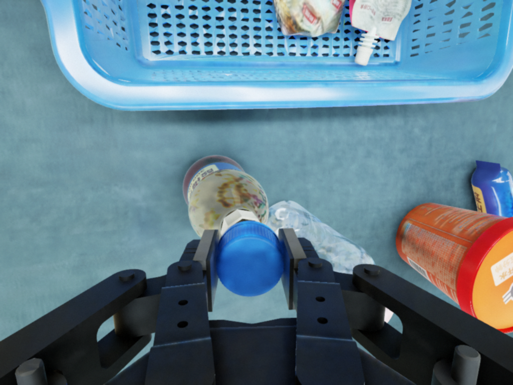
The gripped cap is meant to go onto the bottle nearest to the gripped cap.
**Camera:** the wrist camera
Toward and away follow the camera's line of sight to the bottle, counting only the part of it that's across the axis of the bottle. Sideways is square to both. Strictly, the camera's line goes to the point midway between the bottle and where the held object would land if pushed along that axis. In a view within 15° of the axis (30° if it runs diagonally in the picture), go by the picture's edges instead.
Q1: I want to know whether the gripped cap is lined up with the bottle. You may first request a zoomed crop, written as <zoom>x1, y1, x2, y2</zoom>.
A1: <zoom>170, 180, 300, 310</zoom>
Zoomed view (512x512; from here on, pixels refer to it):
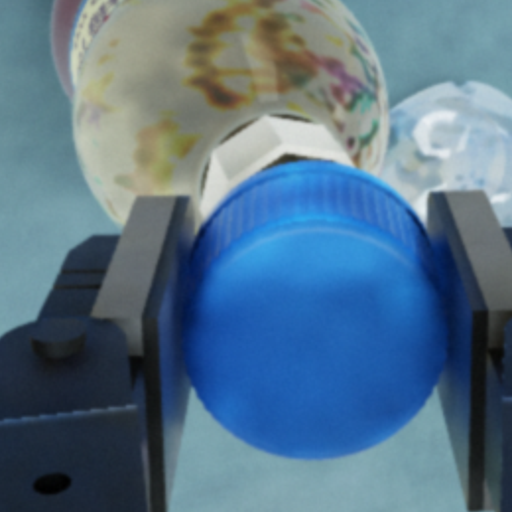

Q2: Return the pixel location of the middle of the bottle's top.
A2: [296, 223]

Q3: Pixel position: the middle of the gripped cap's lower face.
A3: [312, 278]

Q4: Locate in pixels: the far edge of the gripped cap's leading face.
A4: [368, 377]

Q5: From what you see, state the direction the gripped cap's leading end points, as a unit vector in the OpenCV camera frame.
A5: [-0.05, -0.23, 0.97]

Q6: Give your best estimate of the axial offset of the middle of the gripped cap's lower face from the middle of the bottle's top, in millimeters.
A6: 31

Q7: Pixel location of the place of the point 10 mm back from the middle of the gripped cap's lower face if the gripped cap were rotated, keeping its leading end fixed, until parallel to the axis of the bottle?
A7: [331, 312]

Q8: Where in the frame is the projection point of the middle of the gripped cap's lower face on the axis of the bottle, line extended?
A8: [349, 310]

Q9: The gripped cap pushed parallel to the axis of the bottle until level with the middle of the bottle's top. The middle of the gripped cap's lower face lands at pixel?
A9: [264, 194]

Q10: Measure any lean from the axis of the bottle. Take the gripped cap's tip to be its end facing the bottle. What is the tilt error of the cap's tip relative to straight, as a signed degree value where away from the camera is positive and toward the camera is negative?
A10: +6°

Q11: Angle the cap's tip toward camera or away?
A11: toward

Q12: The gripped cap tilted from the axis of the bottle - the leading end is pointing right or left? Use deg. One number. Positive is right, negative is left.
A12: +10

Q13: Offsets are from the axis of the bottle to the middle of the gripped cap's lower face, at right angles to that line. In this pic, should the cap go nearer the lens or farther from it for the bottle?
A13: Farther

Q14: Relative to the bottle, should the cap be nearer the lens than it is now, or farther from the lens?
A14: Farther
